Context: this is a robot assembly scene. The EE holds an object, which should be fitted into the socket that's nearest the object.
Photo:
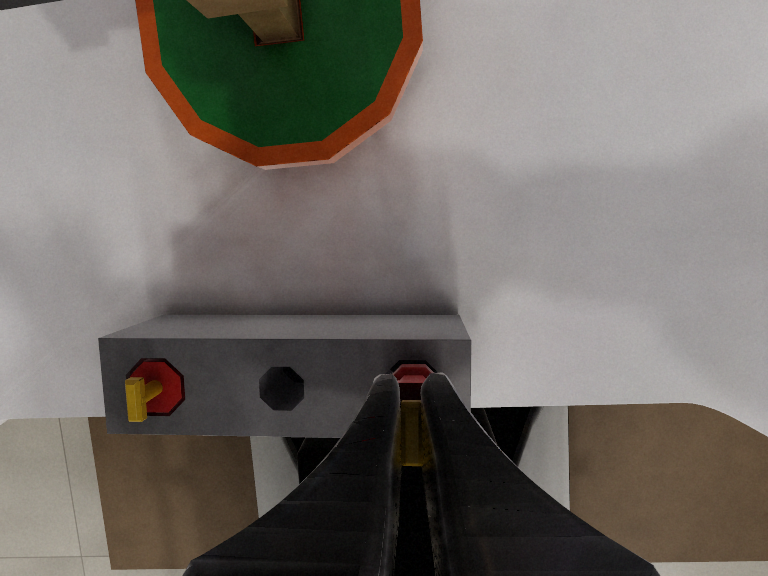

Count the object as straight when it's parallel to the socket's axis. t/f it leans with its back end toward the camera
true
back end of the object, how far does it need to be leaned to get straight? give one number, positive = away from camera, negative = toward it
+10°
